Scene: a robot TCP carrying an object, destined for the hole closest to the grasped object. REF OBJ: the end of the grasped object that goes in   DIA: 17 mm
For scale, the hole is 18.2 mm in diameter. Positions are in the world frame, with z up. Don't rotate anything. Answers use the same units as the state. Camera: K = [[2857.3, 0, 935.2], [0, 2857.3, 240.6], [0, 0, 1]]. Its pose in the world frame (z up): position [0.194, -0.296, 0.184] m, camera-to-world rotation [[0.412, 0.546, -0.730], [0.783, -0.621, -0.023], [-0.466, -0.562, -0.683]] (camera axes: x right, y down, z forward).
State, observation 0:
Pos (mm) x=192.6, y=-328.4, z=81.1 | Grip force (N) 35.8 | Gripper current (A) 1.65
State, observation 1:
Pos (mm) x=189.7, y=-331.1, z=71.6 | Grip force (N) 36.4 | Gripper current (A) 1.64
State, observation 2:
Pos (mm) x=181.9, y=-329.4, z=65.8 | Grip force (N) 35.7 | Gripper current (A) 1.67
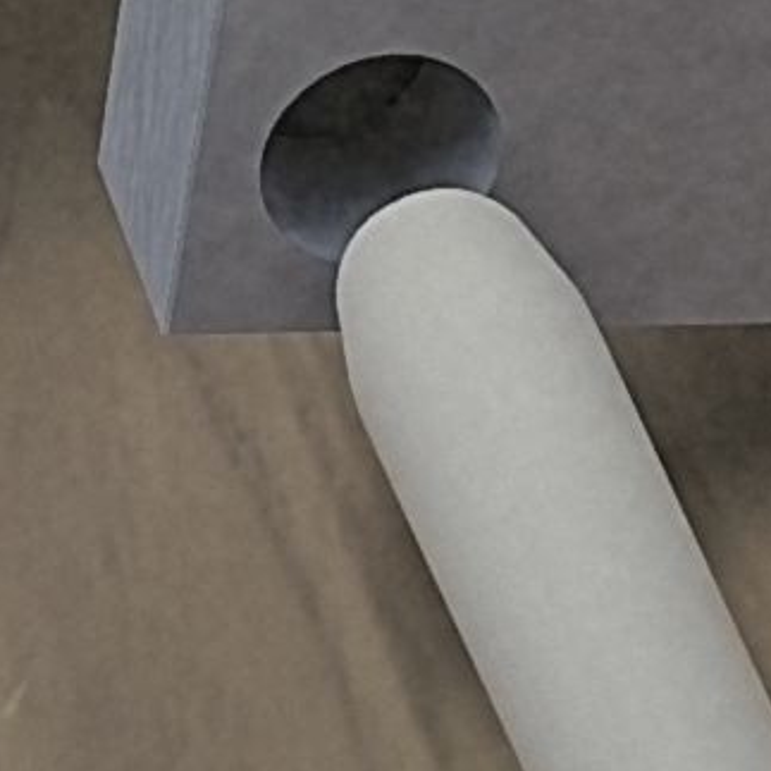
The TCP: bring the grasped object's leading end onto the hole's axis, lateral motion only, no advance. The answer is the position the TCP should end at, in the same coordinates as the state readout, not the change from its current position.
x=181.9, y=-328.1, z=69.4
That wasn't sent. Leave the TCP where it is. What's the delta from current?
x=0.0, y=0.0, z=0.0
